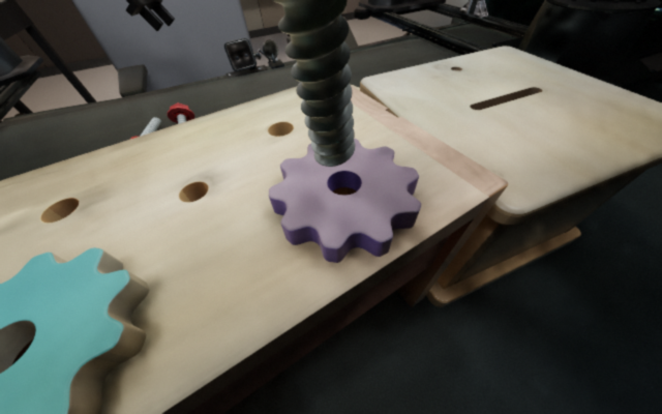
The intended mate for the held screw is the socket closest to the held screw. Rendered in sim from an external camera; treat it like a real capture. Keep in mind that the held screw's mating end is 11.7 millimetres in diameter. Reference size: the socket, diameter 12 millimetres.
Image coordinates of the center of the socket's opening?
(344, 182)

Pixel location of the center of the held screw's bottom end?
(333, 154)

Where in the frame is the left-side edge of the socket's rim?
(327, 182)

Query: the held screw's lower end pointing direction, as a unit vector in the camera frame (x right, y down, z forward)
[0.13, 0.49, 0.86]

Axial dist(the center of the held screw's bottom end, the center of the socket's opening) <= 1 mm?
no

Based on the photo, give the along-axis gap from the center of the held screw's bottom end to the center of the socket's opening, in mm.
16.7 mm

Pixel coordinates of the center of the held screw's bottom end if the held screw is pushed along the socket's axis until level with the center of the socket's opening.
(335, 194)

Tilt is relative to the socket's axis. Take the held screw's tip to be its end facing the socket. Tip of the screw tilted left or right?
Right

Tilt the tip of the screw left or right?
Left

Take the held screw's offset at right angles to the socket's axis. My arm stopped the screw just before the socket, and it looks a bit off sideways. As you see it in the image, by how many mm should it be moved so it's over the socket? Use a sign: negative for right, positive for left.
-3.3 mm

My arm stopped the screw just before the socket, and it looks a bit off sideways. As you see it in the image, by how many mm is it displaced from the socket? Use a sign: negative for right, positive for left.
+3.3 mm

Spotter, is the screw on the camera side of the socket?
Yes

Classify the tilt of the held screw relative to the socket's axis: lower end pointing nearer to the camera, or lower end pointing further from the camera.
further

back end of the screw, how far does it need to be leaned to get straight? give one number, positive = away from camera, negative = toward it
+10°

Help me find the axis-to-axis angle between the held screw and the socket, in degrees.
11°

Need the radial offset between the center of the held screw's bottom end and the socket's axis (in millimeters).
6.8 mm
